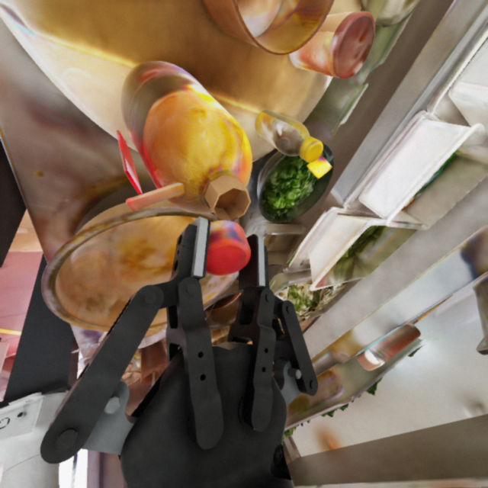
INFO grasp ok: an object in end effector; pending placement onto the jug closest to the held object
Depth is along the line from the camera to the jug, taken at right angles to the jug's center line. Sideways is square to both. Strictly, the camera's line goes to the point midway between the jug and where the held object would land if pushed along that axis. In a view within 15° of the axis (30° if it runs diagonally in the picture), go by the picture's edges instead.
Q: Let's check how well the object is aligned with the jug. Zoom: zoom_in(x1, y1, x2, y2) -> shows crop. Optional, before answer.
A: zoom_in(130, 150, 280, 300)
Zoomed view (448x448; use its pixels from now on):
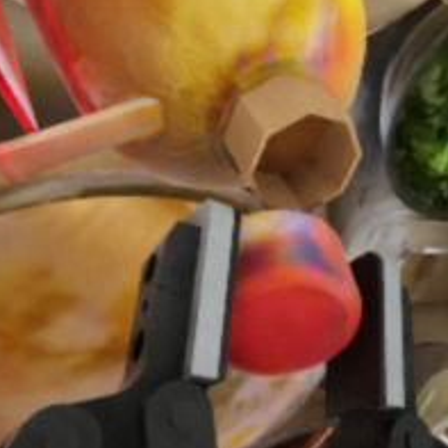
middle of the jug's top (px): (306, 166)
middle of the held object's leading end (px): (271, 264)
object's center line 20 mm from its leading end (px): (286, 325)
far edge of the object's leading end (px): (300, 306)
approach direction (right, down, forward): [-0.43, -0.67, 0.61]
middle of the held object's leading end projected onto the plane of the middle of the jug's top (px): (259, 242)

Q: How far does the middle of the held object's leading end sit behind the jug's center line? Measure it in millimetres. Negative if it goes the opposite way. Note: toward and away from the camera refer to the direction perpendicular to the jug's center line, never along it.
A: 13.3

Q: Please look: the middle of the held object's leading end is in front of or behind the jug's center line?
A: behind

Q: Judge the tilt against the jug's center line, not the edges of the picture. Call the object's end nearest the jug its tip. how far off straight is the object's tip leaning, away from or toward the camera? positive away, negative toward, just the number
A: +6°

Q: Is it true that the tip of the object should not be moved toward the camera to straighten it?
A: No

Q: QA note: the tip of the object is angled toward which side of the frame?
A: Right
